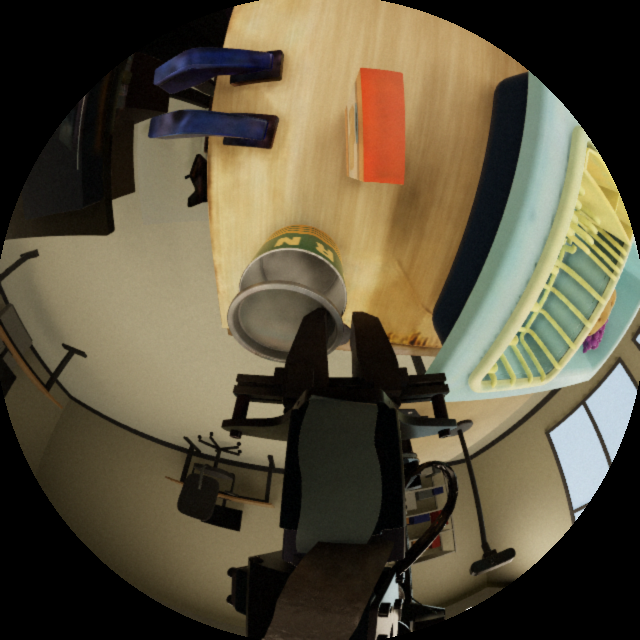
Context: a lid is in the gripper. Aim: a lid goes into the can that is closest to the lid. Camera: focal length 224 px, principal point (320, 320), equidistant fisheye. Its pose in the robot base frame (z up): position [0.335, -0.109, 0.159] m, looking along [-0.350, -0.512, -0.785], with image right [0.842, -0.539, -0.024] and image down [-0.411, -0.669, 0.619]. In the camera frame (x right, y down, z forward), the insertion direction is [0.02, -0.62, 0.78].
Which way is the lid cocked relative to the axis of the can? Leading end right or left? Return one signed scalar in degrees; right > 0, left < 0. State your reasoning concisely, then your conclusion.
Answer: Leading end at (285, 320)
10 mm back along its center line: (283, 333)
If it were straight, that would be at (283, 331)
The difference has a component of 0.5 px right
At about 1.8 px/mm, that's 0.5 / 1.8 = 0.3 mm
Its tail end leans asin(0.3 / 10) = 2° that way, so its leading end points left
Answer: -2
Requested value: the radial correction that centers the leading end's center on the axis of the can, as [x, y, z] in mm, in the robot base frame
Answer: [8.2, 6.5, 0.0]
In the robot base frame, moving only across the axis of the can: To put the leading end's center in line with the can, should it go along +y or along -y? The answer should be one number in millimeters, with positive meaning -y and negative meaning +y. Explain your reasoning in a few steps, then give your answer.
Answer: Move right ≈ 0.6 mm, along [0.67, -0.74, 0.00]
Move farther from the camera ≈ -10.5 mm, along [-0.74, -0.67, 0.00]
y: 0.6 × -0.74 + -10.5 × -0.67 = 6.6 mm
Answer: -6.6
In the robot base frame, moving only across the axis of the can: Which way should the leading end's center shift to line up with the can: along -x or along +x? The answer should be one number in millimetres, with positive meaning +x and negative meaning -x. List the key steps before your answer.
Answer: Move right ≈ 0.6 mm, along [0.67, -0.74, 0.00]
Move farther from the camera ≈ -10.5 mm, along [-0.74, -0.67, 0.00]
x: 0.6 × 0.67 + -10.5 × -0.74 = 8.2 mm
Answer: 8.2
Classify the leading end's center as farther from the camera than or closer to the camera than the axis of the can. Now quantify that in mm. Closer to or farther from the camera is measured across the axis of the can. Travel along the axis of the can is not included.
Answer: Farther, 10.5 mm
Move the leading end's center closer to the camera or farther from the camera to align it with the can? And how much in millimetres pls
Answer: Closer, 10.5 mm
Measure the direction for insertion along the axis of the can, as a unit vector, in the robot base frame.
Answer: [0.00, 0.00, -1.00]
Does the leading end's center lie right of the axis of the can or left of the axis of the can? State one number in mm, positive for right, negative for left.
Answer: -0.6
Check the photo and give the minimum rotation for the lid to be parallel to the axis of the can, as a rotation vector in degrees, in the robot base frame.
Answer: [-6, 5, 0]
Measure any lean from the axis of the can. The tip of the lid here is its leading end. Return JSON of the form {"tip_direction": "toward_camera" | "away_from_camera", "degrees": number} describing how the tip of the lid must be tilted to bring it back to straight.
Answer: {"tip_direction": "away_from_camera", "degrees": 8}
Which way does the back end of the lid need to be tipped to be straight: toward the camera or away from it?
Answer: The back end needs to be tipped toward the camera.
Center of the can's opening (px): (291, 300)
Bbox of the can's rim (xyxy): [241, 249, 344, 339]
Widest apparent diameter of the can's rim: 104 px
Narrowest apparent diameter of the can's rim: 87 px
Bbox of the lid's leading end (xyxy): [238, 279, 335, 349]
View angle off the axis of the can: 34°
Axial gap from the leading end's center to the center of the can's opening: 6.4 mm
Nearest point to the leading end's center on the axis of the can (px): (290, 306)
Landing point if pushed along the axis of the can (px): (287, 313)
